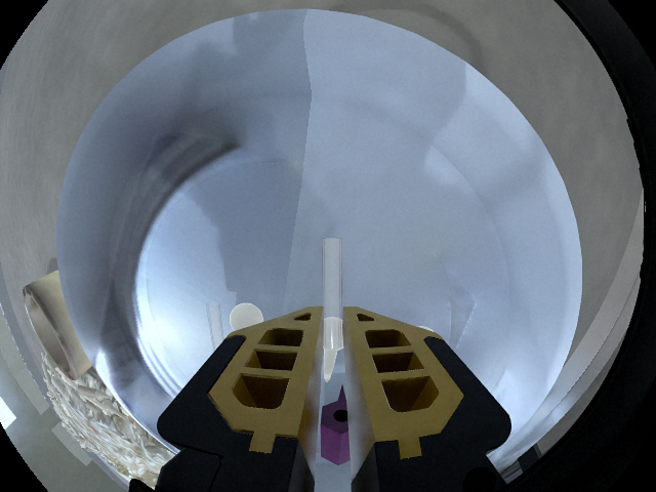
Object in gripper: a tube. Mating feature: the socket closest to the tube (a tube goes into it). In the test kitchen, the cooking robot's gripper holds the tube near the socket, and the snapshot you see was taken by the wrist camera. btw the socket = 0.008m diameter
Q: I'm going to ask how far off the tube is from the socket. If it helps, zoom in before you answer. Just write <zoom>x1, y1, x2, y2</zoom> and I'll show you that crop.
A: <zoom>230, 270, 440, 480</zoom>
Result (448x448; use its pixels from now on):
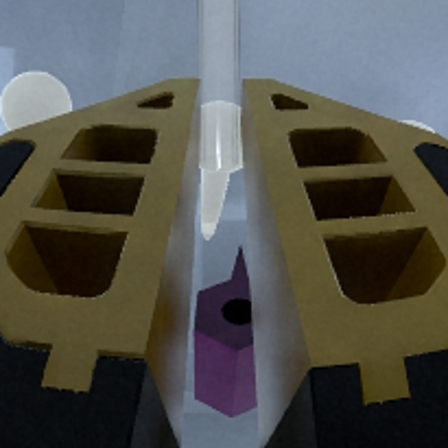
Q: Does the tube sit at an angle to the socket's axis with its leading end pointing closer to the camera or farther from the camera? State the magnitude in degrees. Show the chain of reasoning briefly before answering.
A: If it were straight, the tube would be seen about 51° from end-on
It's seen about 63° from end-on
Its back end leans 63 - 51 = 12° farther from the camera, so its leading end points closer to the camera
Final answer: 12° closer
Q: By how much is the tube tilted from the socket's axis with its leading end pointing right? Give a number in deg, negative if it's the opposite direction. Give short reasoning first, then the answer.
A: Leading end at (218, 162)
20 mm back along its center line: (218, 56)
If it were straight, that would be at (220, 66)
The difference has a component of 2.9 px left
At about 6.02 px/mm, that's 2.9 / 6.02 = 0.5 mm
Its back end leans asin(0.5 / 20) = 1° that way, so its leading end points right
Final answer: +1
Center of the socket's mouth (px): (239, 311)
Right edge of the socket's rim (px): (257, 311)
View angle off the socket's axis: 36°
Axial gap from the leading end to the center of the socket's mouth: 43.8 mm
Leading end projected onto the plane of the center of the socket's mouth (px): (214, 305)
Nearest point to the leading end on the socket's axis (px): (249, 168)
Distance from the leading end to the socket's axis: 5.7 mm
